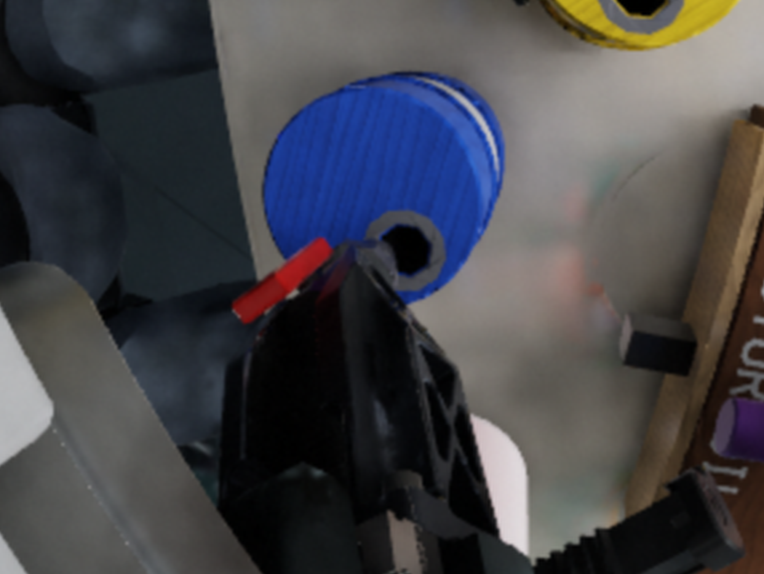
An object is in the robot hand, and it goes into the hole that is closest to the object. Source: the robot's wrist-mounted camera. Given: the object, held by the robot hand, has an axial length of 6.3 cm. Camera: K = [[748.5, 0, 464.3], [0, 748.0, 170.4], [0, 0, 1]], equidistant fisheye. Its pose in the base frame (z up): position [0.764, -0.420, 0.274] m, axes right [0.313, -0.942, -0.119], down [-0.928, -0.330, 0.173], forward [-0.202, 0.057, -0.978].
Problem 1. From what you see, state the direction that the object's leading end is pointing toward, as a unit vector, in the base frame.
[0.00, -0.01, -1.00]
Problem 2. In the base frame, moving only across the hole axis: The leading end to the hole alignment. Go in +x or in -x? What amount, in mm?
+x, 3.7 mm
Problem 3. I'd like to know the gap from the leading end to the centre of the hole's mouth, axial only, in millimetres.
1.0 mm
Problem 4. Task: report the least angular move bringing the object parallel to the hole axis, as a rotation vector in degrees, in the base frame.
[1, 0, 0]
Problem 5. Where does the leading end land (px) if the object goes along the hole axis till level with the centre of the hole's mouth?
(378, 255)
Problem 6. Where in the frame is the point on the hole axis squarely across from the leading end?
(403, 252)
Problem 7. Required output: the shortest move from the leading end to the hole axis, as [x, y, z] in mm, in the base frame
[3.7, -6.0, 0.0]
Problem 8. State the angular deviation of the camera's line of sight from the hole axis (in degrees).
19.8°
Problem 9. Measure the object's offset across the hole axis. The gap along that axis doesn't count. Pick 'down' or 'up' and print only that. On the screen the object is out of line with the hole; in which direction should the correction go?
up
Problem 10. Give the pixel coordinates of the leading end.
(377, 256)
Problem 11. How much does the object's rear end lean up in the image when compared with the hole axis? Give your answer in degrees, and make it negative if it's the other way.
0.4
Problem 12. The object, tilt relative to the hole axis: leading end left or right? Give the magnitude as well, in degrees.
right, 0.7°
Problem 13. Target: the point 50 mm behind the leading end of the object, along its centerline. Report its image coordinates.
(317, 324)
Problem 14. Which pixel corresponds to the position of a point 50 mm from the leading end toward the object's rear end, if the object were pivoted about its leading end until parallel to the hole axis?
(320, 326)
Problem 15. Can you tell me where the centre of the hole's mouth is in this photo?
(403, 251)
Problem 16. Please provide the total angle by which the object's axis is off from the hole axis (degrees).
0.8°
